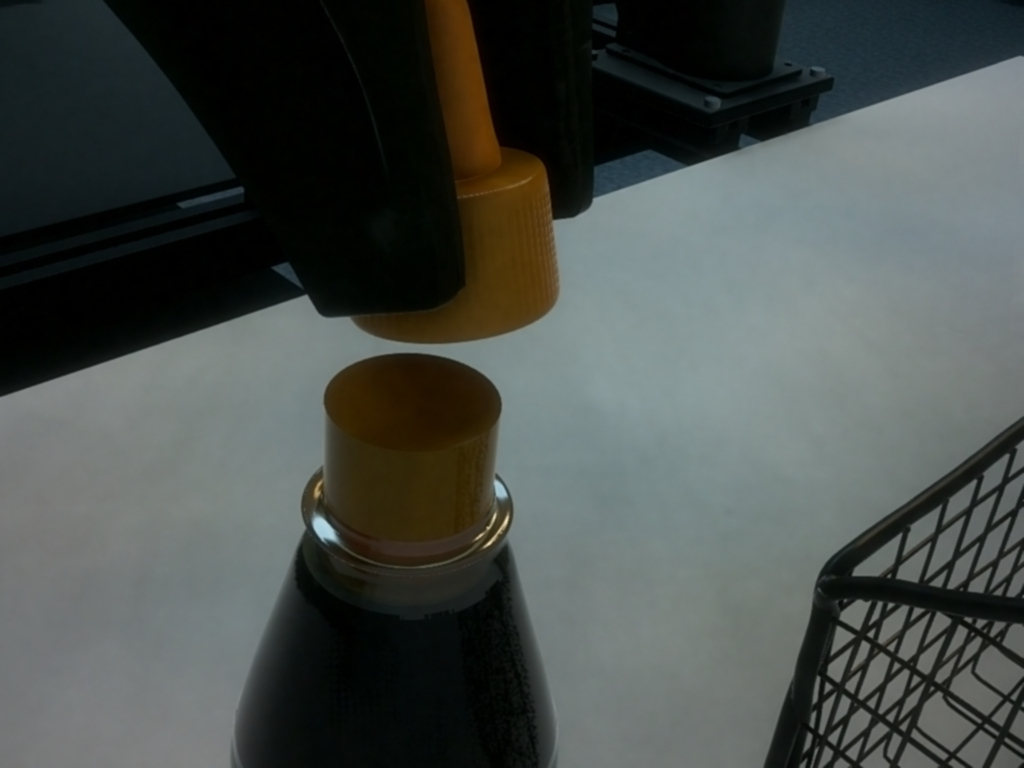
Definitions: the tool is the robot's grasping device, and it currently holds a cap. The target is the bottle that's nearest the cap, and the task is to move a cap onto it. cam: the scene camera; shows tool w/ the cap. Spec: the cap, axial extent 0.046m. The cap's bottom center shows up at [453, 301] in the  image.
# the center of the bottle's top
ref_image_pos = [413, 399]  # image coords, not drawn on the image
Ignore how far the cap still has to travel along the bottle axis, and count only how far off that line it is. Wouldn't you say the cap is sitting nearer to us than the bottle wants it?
No

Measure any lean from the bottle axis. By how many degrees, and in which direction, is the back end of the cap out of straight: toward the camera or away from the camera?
7°, away from the camera

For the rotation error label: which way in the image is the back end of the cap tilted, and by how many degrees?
Left, 9°
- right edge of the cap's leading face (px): [560, 293]
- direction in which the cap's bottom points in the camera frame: [0.07, 0.90, 0.43]
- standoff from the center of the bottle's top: 8.7 mm
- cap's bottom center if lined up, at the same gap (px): [416, 346]
